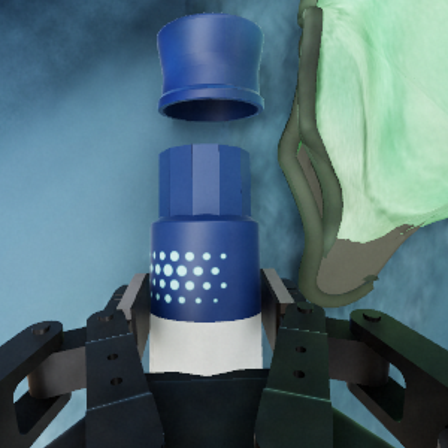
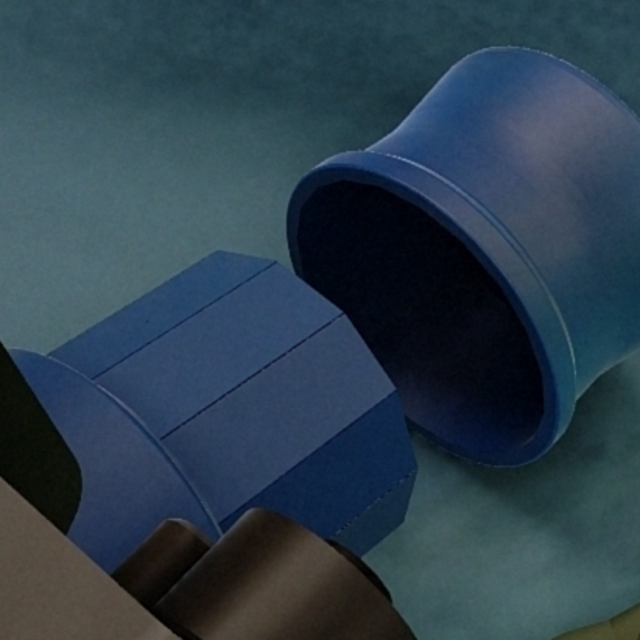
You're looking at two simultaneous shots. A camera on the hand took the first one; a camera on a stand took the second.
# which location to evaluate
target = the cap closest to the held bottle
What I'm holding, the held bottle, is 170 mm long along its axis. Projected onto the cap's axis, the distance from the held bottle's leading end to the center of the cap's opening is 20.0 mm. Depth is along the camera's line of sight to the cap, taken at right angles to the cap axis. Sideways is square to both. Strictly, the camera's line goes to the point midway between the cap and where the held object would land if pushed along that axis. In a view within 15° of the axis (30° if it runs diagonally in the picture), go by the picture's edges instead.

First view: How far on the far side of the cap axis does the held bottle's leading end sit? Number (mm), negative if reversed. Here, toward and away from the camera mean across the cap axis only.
-0.1
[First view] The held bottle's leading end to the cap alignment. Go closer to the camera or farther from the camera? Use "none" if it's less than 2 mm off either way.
none
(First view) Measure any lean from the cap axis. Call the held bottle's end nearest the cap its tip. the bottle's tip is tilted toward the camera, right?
no
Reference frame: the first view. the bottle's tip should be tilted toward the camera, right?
yes
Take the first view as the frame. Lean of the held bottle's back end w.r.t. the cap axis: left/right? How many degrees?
right, 0.2°
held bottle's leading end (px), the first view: (204, 156)
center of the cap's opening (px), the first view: (210, 111)
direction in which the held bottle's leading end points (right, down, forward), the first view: [-0.01, -1.00, 0.07]
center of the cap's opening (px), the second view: (416, 322)
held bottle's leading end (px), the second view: (291, 398)
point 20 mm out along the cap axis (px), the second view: (308, 413)
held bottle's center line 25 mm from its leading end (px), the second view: (139, 506)
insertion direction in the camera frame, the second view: [0.63, -0.55, 0.55]
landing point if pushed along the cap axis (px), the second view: (399, 309)
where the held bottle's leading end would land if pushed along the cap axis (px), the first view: (203, 111)
